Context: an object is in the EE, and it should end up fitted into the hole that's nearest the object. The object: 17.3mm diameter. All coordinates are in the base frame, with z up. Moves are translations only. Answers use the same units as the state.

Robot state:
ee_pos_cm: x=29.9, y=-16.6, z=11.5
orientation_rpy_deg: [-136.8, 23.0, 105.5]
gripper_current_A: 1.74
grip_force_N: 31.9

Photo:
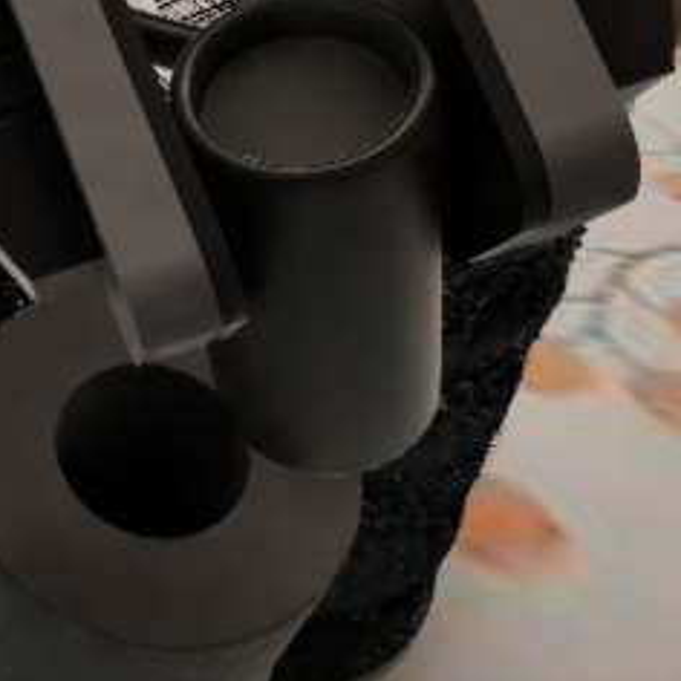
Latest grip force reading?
31.9 N
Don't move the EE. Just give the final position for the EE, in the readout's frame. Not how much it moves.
x=29.9, y=-16.6, z=11.5
